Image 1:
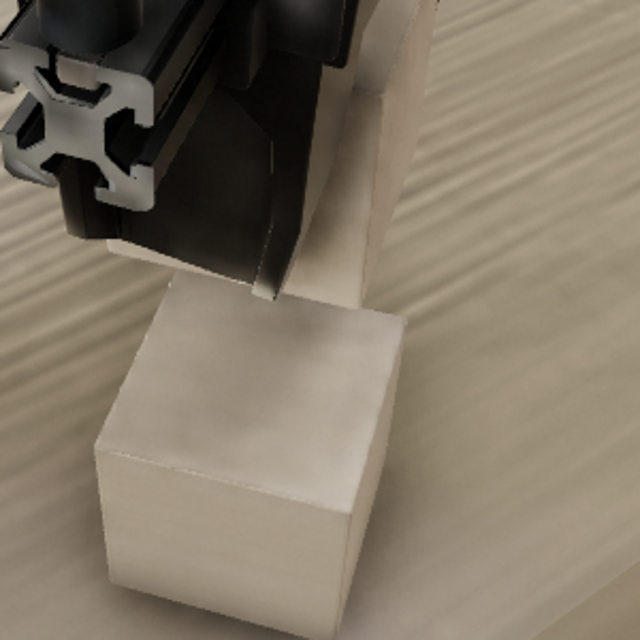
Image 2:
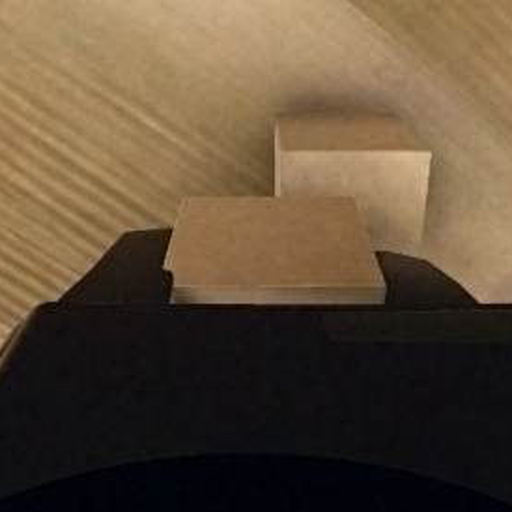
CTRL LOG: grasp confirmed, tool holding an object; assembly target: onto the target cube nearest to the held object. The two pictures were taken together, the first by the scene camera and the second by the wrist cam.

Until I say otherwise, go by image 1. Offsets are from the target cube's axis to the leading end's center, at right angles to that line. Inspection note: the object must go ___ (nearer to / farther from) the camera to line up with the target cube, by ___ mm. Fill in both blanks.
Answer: Nearer to, 17.3 mm
